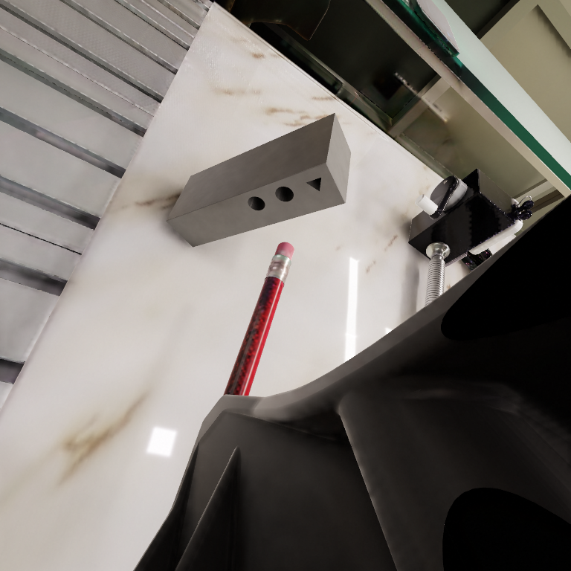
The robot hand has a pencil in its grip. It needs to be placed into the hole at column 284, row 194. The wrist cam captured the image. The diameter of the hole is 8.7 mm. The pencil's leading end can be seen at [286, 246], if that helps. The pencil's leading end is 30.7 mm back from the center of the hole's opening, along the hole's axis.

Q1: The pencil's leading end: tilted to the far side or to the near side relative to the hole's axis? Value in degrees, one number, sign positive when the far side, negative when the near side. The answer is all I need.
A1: 0
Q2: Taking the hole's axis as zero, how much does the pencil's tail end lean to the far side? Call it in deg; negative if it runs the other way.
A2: 0
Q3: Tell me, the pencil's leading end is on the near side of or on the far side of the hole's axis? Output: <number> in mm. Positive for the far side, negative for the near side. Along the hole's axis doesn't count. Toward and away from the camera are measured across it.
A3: 0.4
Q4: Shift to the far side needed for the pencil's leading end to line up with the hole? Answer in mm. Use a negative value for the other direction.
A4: -0.4
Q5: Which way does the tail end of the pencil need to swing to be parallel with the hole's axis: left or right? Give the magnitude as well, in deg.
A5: Right, 4 degrees
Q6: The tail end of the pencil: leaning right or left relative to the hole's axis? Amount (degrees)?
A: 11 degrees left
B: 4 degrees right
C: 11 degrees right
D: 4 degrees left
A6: D
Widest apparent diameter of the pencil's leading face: 17 px
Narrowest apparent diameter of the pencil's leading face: 11 px
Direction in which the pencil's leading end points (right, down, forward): [0.25, -0.79, 0.57]
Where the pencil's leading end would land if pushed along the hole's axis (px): [297, 198]
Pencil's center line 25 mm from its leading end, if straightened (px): [275, 296]
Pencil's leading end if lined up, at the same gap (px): [271, 242]
